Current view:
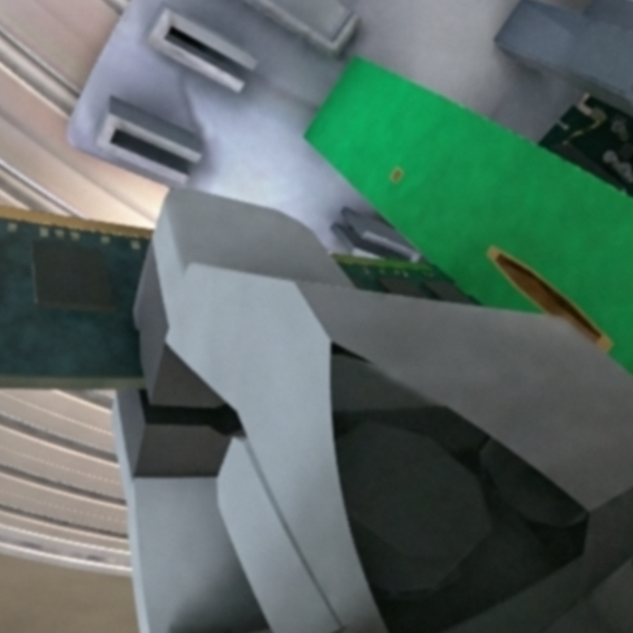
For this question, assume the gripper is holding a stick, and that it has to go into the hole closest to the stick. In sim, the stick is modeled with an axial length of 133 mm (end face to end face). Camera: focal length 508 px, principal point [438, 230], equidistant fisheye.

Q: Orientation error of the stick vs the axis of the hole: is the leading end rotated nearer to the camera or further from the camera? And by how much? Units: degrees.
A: further, 6 degrees

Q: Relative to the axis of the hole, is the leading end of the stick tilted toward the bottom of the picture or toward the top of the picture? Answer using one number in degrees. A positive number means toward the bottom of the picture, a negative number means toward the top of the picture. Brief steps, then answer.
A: Leading end at [478, 304]
50 mm back along its center line: [289, 299]
If it were straight, that would be at [288, 234]
The difference has a component of 58.0 px toward the bottom of the picture
At about 6.61 px/mm, that's 58.0 / 6.61 = 8.8 mm
Its rear end leans asin(8.8 / 50) = 10° that way, so its leading end points toward the top of the picture
=> -10

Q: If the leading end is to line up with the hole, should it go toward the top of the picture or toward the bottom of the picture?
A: up

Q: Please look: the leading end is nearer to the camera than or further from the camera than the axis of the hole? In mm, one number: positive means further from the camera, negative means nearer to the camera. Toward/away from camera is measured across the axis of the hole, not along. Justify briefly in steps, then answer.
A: Leading end at [478, 304], hole at [544, 295]
Gap along the axis ≈ 3.0 mm
Pushed straight in, it lands at [485, 306]
Its miss has a component of 49.8 px further from the camera
Scale that way ≈ 3.8 px/mm
Offset = 49.8 / 3.8 = 13.1 mm
=> +13.1
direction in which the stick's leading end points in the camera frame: [0.61, 0.12, 0.78]
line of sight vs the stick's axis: 33 degrees
